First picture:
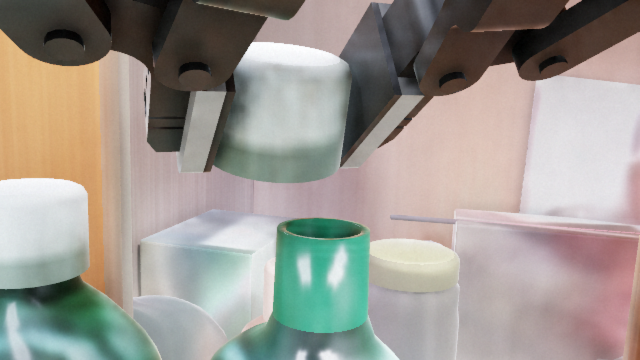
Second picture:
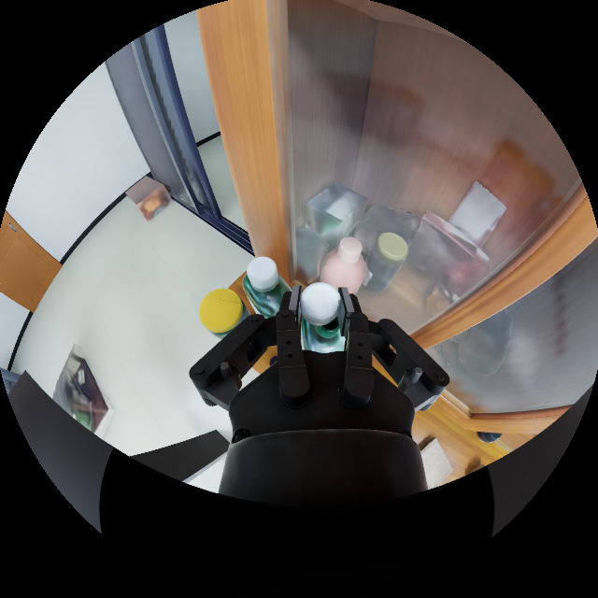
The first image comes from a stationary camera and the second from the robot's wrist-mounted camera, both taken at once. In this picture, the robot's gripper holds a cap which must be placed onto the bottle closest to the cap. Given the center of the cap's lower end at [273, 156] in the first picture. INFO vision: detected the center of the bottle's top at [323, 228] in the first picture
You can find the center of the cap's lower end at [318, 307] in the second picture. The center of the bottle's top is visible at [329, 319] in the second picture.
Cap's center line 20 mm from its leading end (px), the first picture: [281, 71]
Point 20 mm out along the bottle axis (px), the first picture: [326, 143]
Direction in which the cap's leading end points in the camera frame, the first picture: [-0.12, 0.92, 0.38]
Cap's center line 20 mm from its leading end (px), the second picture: [320, 302]
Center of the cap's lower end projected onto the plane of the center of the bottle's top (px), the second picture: [317, 314]
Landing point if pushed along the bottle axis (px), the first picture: [272, 225]

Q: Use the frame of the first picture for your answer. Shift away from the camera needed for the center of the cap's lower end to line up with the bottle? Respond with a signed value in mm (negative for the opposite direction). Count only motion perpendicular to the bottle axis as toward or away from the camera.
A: -1

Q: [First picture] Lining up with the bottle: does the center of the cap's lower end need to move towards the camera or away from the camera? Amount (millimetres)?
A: Towards, 1 mm

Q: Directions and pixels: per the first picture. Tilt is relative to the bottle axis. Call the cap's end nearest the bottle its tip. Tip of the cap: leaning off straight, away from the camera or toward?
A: Away

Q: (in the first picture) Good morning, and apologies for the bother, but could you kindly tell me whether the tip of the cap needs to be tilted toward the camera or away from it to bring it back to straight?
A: Toward

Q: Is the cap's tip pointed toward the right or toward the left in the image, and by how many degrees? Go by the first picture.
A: Toward the left, 4.1°

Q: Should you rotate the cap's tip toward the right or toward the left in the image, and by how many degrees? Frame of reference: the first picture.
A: Toward the right, 4.1°

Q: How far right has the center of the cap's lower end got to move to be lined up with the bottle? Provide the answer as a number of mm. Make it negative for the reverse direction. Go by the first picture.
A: 12

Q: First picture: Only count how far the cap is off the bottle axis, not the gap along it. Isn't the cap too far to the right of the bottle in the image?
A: No

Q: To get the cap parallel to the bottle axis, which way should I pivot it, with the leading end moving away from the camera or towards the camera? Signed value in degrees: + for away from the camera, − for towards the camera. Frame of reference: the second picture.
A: -13.3

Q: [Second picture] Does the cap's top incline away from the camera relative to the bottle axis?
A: No

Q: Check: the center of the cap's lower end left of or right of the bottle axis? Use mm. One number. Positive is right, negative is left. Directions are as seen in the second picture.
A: -12

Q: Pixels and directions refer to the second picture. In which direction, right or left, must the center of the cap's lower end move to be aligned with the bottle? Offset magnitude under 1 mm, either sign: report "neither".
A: Right
